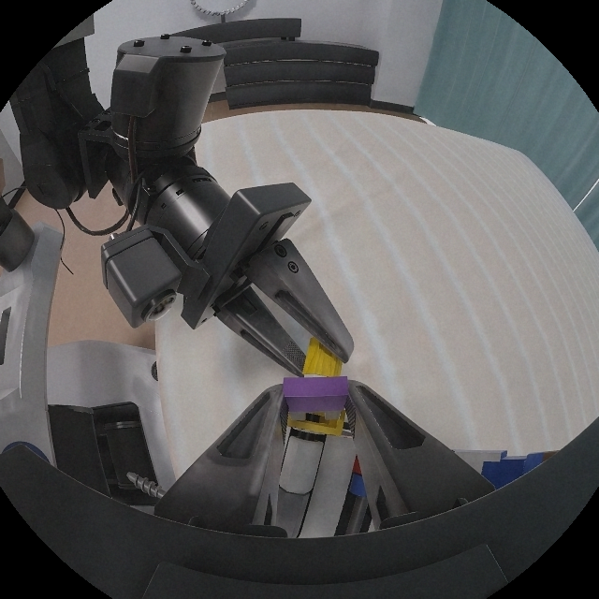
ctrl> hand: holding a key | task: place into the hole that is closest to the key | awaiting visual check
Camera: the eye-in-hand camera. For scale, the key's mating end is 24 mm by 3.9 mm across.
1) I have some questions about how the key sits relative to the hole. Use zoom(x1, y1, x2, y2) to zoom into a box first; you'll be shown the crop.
zoom(250, 370, 350, 470)
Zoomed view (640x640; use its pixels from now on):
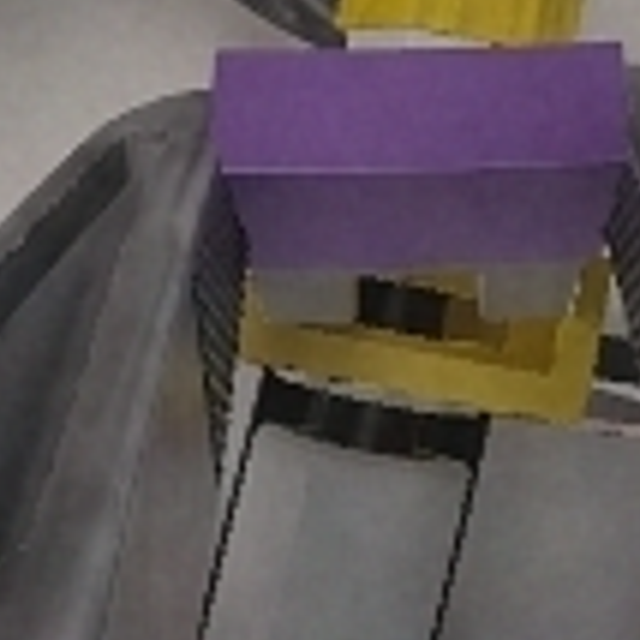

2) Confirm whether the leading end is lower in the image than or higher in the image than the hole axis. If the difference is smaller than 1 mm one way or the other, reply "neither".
neither

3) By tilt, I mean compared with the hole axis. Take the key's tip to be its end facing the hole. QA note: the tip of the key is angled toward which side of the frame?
Right

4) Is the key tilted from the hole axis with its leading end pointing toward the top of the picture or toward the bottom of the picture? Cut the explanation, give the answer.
down

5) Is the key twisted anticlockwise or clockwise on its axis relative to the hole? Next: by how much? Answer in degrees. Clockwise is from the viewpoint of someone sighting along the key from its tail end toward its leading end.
anticlockwise, 12 deg

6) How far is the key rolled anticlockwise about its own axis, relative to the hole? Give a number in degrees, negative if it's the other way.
12

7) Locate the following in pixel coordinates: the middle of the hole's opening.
(414, 310)

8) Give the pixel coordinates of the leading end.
(416, 310)

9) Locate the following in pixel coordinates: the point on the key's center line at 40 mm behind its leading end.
(420, 124)

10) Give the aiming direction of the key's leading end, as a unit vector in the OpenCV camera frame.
[0.05, 0.69, 0.72]

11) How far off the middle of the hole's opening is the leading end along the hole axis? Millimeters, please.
Hard to tell from nearly end-on: roughly 0 to 7 mm. A look from the side would help.

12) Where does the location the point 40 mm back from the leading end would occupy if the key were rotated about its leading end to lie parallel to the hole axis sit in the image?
(492, 331)

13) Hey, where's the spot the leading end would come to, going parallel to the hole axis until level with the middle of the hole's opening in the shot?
(412, 309)

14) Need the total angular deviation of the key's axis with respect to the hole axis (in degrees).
19 deg
